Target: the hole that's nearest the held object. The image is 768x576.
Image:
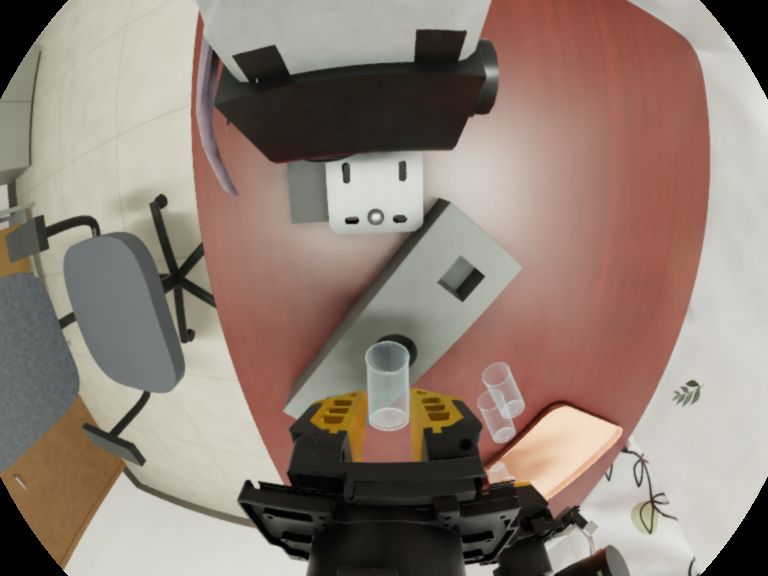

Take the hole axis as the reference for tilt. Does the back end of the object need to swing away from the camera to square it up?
No
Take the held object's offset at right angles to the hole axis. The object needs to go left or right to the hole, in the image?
Right
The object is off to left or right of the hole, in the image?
Left
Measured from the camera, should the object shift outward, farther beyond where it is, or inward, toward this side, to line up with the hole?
Outward
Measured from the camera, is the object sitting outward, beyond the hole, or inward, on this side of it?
Inward
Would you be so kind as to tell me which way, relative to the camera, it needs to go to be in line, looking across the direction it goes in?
Away from the camera
